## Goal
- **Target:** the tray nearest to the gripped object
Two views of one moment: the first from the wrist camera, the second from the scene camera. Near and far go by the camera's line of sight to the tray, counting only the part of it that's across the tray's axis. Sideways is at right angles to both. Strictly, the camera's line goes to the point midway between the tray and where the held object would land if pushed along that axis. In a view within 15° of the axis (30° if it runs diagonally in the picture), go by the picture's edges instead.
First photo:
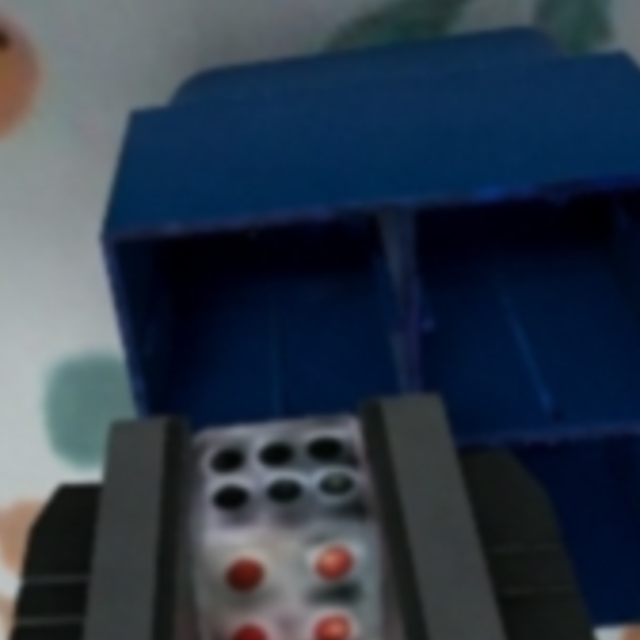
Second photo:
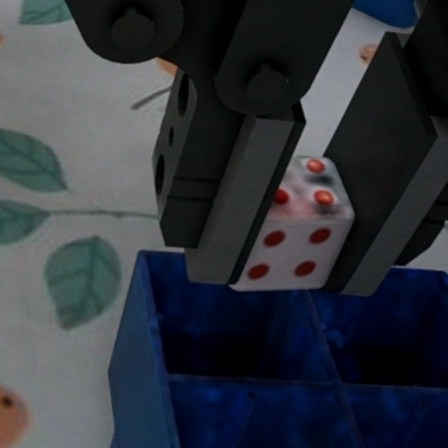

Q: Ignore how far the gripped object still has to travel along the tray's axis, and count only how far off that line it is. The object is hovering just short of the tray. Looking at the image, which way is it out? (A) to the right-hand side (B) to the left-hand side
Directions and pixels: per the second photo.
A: A
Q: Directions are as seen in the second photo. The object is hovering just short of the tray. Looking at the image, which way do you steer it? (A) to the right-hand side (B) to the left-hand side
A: B
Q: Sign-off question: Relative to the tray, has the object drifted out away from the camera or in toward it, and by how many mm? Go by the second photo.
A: In toward the camera, 4 mm
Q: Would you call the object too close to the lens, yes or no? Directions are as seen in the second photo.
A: Yes
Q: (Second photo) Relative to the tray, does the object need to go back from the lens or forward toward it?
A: Back from the lens, 4 mm.
